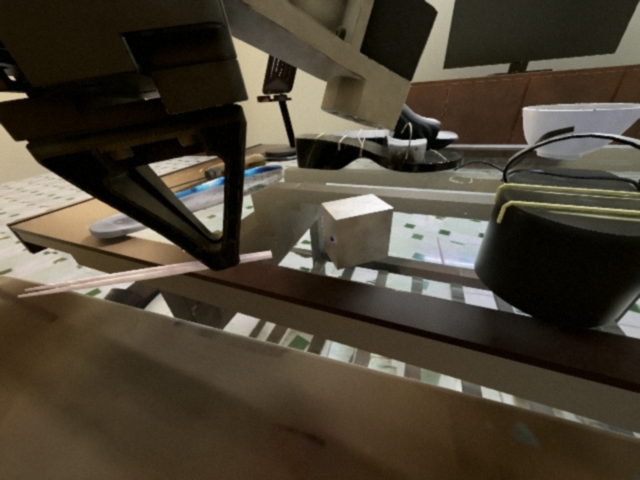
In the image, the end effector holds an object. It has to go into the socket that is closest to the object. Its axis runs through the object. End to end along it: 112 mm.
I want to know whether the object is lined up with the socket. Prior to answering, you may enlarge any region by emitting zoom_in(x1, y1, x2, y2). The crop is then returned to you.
zoom_in(220, 170, 380, 330)
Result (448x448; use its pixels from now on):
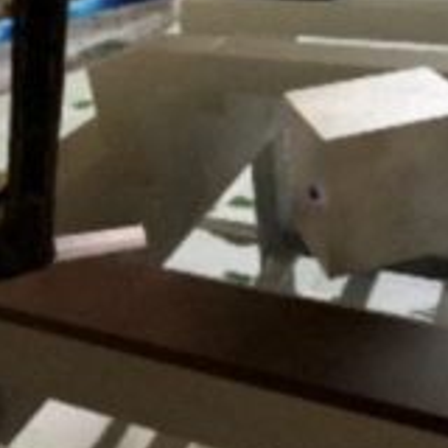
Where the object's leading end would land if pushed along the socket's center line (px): (310, 197)
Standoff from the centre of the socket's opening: 37.4 mm
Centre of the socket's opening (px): (315, 197)
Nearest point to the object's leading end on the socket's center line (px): (144, 236)
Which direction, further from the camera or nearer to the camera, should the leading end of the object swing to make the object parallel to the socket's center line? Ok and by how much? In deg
Nearer, 2.6°
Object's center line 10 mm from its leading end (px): (95, 243)
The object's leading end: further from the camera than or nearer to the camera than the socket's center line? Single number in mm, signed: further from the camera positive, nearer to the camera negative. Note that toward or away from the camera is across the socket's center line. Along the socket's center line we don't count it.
3.2
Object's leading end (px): (144, 235)
